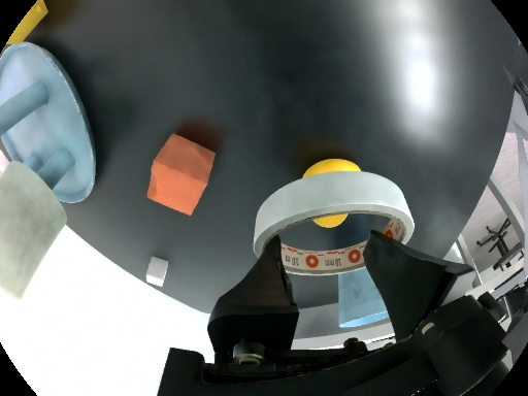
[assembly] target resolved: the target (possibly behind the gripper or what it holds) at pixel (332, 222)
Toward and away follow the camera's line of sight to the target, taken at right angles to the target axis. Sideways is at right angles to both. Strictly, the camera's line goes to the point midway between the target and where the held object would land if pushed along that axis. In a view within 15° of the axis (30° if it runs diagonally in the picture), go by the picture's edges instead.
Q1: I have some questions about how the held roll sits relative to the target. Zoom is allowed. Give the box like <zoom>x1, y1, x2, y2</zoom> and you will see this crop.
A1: <zoom>240, 110, 450, 320</zoom>
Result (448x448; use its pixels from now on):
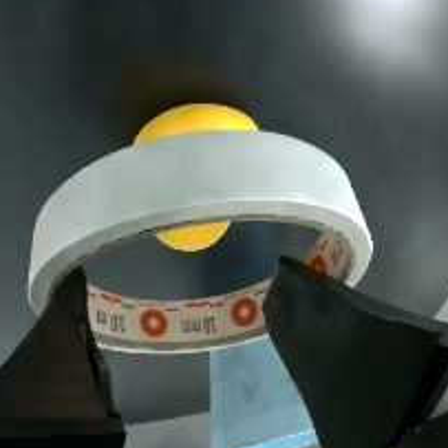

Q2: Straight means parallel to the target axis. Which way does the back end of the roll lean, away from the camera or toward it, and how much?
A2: Away from the camera, 5 degrees.

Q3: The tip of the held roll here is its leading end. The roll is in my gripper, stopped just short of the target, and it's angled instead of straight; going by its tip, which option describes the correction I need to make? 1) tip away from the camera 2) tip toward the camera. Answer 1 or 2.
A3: 1
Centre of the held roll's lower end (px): x=196, y=243

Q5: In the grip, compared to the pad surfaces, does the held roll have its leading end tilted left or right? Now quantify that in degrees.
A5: 4 degrees right
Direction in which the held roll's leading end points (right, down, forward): [0.06, -0.78, 0.62]
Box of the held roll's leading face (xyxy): [34, 125, 351, 307]
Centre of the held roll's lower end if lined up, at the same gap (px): x=200, y=255
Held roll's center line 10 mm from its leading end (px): x=200, y=276

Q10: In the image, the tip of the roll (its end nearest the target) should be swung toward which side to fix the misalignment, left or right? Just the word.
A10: left

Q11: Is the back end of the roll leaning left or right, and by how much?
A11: Left, 5°
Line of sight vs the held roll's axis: 60 degrees
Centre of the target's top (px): x=196, y=239

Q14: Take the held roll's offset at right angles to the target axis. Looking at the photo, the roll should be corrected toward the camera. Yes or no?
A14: No

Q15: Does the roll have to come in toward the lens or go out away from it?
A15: out
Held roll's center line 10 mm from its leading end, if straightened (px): x=203, y=274
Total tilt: 7 degrees
